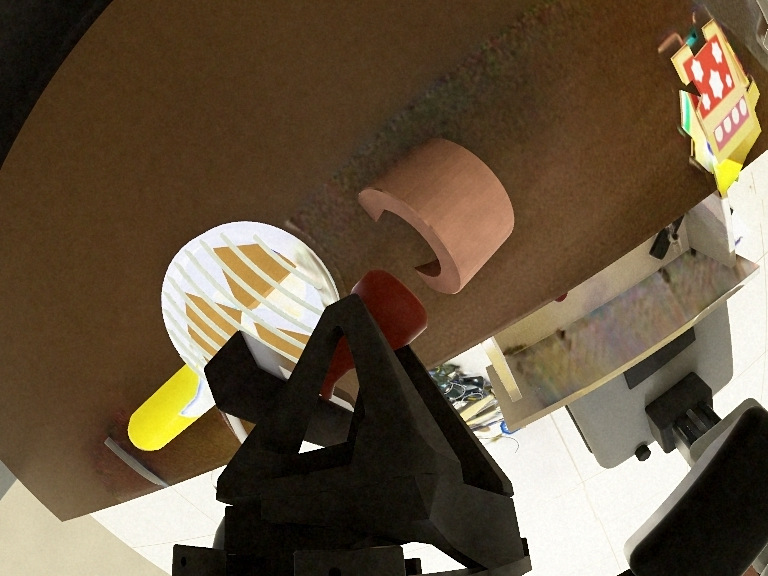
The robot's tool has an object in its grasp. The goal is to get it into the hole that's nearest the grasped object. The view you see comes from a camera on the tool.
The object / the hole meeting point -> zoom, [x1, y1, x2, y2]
[230, 120, 520, 410]
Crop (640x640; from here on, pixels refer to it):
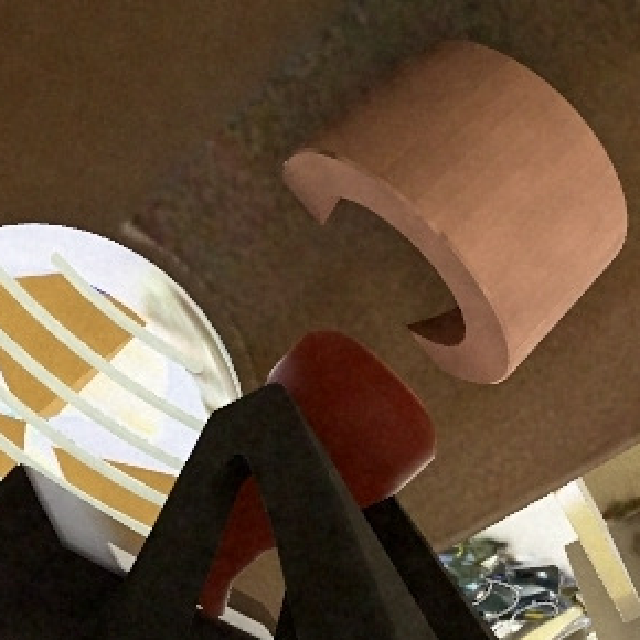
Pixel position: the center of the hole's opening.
(390, 273)
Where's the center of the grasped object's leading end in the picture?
(389, 375)
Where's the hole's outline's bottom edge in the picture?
(460, 344)
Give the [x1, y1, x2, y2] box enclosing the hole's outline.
[319, 196, 465, 346]
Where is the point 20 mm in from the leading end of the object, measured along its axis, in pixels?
(310, 455)
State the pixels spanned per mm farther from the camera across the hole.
1.9
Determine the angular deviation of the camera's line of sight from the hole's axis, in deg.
70
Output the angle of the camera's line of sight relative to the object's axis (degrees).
84
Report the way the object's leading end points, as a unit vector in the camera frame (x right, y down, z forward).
[0.70, -0.71, 0.06]
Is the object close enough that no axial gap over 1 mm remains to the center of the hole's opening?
no
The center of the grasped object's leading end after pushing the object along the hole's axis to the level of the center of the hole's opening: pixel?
(432, 331)
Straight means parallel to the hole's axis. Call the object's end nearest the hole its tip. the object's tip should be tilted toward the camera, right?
no
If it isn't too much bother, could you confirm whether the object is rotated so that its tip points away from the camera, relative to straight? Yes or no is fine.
No
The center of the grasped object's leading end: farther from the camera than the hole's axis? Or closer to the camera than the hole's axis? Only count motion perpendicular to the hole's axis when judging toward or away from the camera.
farther
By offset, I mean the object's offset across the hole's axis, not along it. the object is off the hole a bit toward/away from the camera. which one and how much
away, 6.0 mm
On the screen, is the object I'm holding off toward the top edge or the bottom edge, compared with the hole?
bottom
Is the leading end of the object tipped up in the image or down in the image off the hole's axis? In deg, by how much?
0°
